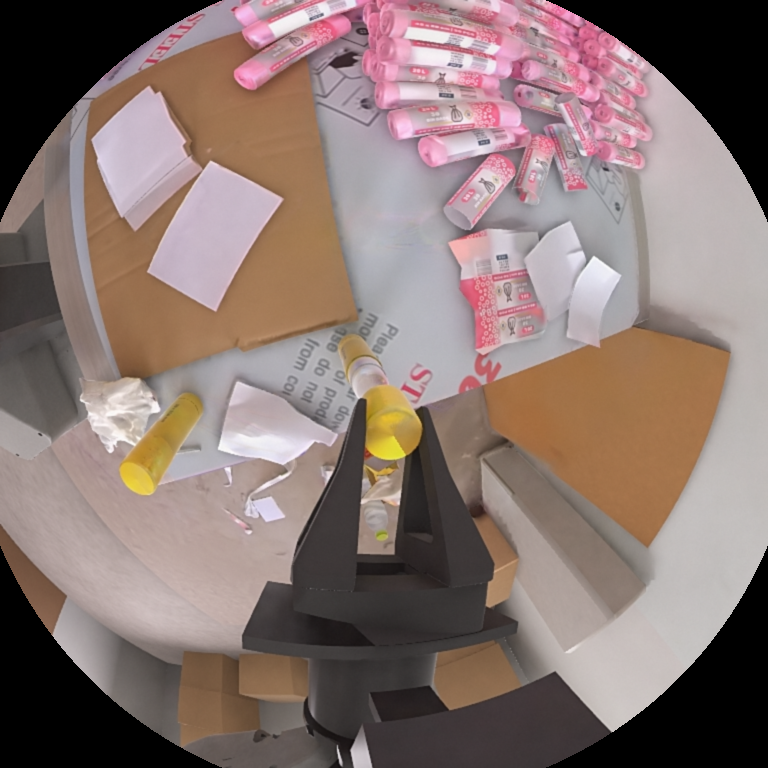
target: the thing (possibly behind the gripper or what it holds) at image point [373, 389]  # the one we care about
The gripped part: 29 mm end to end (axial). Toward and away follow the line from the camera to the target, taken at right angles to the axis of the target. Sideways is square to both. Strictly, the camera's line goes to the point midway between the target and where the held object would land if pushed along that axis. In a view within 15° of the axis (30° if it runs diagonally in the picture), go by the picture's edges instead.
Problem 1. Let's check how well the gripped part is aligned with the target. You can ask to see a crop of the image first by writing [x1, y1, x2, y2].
[340, 360, 440, 460]
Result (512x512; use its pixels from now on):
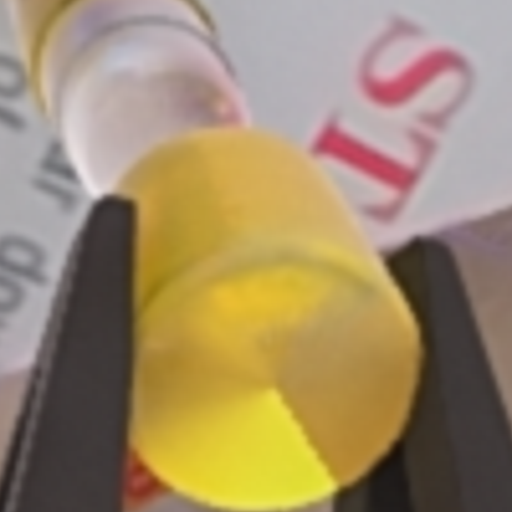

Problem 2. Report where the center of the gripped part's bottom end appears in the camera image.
(222, 248)

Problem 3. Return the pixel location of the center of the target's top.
(169, 153)

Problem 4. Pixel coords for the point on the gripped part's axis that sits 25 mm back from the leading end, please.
(266, 365)

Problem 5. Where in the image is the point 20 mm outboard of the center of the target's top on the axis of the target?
(208, 230)

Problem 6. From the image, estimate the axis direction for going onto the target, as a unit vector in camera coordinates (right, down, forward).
[-0.22, -0.36, 0.91]

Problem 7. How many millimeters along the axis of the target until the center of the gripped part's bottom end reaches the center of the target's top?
17.6 mm

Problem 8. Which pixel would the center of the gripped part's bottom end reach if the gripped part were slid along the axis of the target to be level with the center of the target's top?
(187, 178)

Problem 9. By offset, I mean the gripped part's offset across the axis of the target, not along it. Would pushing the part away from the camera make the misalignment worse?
Yes

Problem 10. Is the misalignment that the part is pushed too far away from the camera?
Yes

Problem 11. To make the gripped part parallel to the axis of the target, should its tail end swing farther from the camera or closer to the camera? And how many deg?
farther, 4°

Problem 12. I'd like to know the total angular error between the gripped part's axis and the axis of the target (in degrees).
5°
